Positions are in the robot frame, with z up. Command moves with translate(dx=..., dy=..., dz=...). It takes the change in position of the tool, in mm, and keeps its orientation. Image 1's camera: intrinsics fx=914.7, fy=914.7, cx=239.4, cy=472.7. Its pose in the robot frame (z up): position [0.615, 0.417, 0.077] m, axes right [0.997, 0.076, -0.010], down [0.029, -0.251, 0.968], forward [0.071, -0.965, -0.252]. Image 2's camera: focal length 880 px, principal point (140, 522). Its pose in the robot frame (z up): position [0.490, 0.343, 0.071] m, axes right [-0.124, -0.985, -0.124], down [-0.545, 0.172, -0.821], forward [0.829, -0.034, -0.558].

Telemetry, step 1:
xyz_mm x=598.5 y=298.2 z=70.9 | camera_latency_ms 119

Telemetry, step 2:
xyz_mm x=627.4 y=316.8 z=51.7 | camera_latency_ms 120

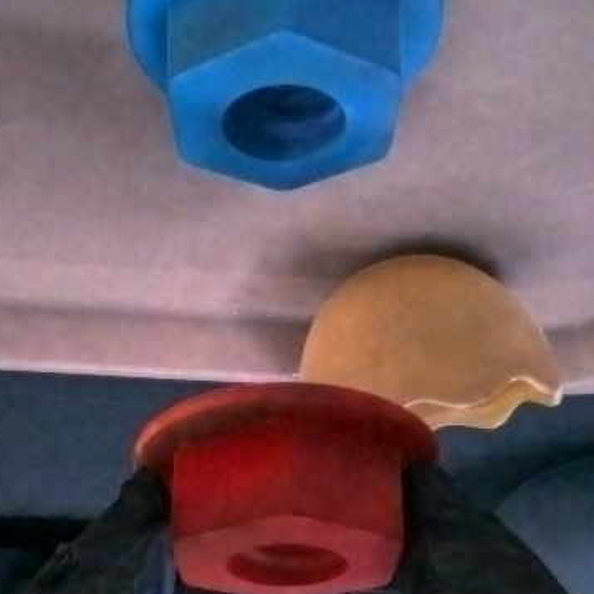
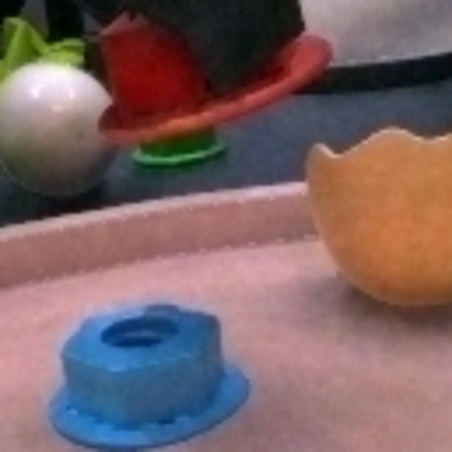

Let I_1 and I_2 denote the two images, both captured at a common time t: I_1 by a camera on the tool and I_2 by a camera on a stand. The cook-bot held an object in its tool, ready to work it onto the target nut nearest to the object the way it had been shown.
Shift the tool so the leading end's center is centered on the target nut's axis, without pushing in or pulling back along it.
translate(dx=-2.0, dy=15.1, dz=0.0)
